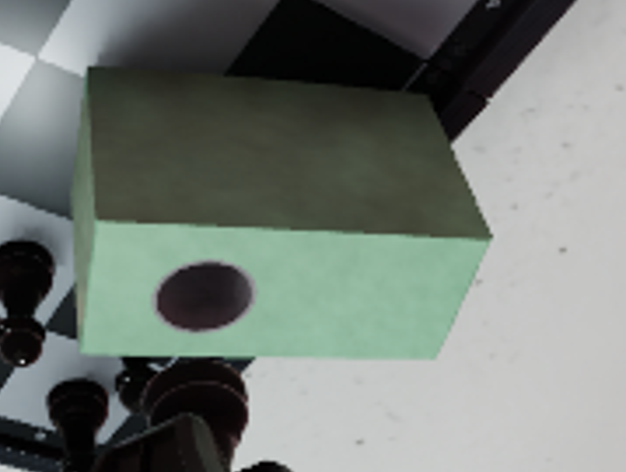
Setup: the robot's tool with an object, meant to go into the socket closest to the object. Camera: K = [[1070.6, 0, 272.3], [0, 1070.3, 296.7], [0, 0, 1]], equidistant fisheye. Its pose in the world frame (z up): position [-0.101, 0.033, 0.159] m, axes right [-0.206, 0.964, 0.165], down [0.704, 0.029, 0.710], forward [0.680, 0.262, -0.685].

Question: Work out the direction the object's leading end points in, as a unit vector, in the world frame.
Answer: [0.03, -0.02, -1.00]

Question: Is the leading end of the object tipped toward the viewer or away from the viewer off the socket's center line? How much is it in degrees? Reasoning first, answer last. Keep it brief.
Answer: Leading end at (193, 392)
10 mm back along its center line: (206, 461)
If it were straight, that would be at (204, 462)
The difference has a component of 1.3 px toward the viewer
At about 5.24 px/mm, that's 1.3 / 5.24 = 0.2 mm
Its back end leans asin(0.2 / 10) = 1° that way, so its leading end points away from the viewer
So: away, 1 degree

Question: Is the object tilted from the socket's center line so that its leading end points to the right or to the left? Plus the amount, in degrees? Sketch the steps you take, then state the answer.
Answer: Leading end at (193, 392)
10 mm back along its center line: (206, 461)
If it were straight, that would be at (204, 462)
The difference has a component of 2.2 px to the right
At about 9.11 px/mm, that's 2.2 / 9.11 = 0.2 mm
Its back end leans asin(0.2 / 10) = 1° that way, so its leading end points to the left
So: left, 1 degree

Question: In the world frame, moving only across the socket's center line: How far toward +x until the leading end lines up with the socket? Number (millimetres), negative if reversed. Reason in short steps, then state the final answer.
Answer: Move to the right ≈ 3.2 mm, along [-0.26, 0.96, 0.00]
Move away from the viewer ≈ 9.6 mm, along [0.96, 0.26, 0.00]
x: 3.2 × -0.26 + 9.6 × 0.96 = 8.4 mm
So: 8.4

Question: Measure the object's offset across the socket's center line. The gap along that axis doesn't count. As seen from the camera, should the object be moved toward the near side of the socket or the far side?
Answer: far

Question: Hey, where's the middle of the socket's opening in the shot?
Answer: (204, 297)

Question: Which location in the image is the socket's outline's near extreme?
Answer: (199, 263)

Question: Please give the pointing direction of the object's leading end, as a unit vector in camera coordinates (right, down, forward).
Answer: [-0.19, -0.69, 0.70]

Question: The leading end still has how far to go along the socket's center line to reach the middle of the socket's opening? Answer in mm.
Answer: 24.0 mm

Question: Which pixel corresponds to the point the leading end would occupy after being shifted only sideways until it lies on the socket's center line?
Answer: (228, 437)

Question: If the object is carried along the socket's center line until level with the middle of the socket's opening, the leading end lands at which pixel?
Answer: (172, 251)

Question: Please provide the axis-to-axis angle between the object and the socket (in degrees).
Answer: 2 degrees
